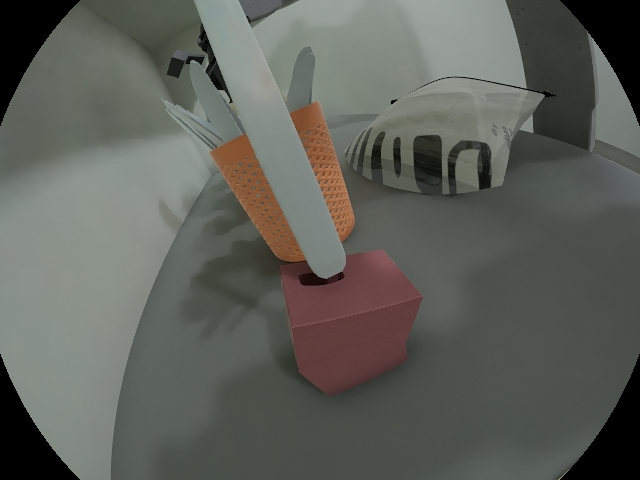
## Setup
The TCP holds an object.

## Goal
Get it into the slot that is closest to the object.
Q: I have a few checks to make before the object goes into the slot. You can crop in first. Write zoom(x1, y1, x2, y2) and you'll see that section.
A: zoom(280, 160, 470, 350)
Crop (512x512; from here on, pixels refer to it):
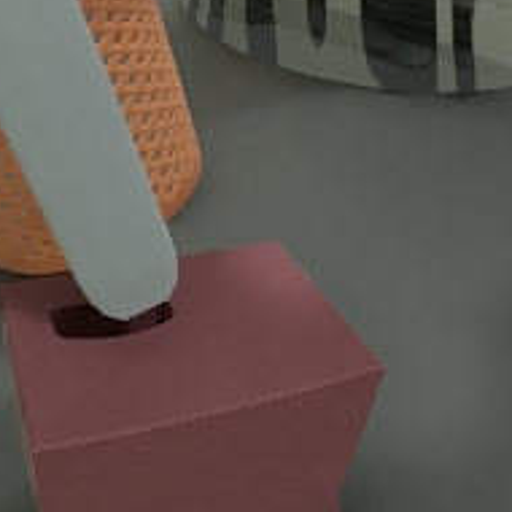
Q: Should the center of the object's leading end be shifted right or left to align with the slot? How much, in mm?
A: Left, 4 mm
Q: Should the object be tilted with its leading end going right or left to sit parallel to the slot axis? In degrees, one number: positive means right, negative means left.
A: -18.6
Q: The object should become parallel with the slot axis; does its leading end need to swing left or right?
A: Left
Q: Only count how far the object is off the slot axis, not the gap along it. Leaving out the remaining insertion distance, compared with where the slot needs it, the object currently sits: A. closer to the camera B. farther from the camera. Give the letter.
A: A
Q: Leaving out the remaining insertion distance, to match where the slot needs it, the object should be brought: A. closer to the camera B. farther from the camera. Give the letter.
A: B
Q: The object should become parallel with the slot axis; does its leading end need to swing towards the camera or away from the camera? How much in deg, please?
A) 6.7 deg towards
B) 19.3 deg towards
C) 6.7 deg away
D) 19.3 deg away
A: A
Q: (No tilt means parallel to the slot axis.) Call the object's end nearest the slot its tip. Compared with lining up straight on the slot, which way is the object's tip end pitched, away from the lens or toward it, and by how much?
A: Away from the lens, 6.7°
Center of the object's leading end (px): (143, 304)
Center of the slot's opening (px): (113, 317)
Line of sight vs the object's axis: 47.8 deg
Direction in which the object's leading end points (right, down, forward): [0.33, 0.77, 0.55]
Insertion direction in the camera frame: [0.01, 0.87, 0.50]
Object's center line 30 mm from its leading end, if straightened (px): (148, 55)
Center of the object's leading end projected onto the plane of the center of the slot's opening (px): (142, 343)
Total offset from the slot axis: 6 mm
